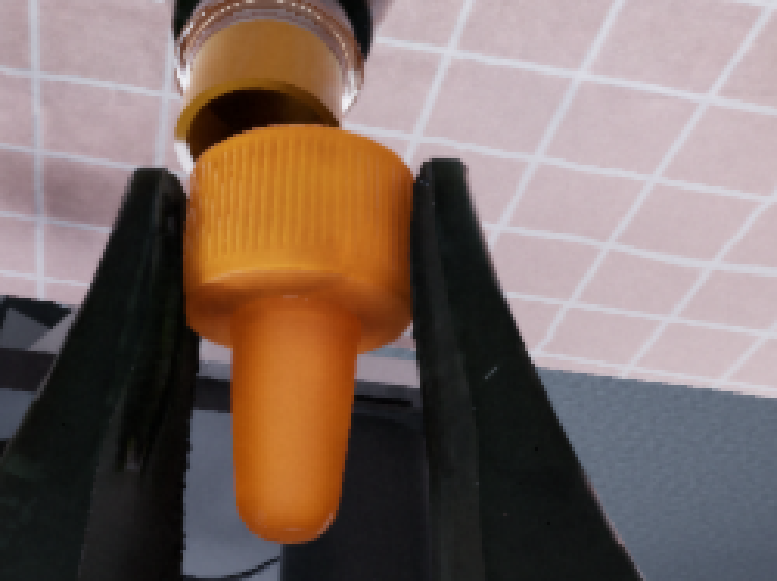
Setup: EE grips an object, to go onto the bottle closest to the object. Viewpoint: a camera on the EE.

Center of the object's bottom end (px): (301, 189)
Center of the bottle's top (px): (258, 146)
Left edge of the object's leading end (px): (188, 182)
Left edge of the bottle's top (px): (173, 140)
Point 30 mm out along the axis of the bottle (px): (242, 305)
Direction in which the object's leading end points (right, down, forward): [0.04, -0.86, 0.51]
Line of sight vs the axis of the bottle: 41°
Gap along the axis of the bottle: 10.9 mm
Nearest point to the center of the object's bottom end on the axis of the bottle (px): (253, 198)
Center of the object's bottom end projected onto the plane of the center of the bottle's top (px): (304, 137)
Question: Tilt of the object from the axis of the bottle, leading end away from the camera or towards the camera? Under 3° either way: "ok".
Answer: Towards
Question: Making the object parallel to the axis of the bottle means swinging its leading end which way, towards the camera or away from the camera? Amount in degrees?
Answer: Away, 14°
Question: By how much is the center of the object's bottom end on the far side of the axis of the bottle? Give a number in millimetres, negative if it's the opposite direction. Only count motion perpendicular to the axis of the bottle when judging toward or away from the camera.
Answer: -2.4
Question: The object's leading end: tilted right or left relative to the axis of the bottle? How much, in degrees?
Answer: Left, 1°
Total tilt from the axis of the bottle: 14°
